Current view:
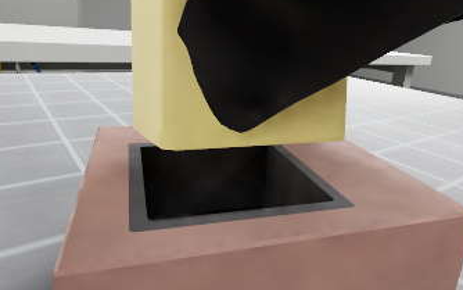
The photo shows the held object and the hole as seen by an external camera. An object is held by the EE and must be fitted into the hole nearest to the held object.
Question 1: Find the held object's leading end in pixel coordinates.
[227, 134]
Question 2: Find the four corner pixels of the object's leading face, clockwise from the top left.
[132, 129], [263, 125], [346, 141], [159, 152]
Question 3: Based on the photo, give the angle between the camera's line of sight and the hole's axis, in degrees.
66°
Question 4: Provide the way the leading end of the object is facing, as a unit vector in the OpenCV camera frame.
[-0.01, 1.00, 0.09]
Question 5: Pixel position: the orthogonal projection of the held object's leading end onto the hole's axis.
[227, 132]
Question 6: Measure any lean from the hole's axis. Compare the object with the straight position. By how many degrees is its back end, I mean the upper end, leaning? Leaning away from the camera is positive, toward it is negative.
+11°
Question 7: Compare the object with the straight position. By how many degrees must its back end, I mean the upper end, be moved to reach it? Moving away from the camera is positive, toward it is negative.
-11°
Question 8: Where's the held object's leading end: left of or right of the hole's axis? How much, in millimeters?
0 mm
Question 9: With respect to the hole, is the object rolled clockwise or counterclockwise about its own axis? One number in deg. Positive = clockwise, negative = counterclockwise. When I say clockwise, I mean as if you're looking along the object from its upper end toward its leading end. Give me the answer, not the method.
-6
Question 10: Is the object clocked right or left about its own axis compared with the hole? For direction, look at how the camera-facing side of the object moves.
right
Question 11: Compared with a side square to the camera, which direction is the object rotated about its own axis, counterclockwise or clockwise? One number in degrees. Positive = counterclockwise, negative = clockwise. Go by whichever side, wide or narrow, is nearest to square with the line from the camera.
21
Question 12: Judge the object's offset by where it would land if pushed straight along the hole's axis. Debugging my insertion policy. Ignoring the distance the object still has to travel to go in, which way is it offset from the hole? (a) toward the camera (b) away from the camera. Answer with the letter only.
a
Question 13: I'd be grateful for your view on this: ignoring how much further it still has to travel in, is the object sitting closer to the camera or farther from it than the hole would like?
closer
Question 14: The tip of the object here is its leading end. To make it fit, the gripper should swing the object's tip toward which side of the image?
Left
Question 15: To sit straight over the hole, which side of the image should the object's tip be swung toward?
Left
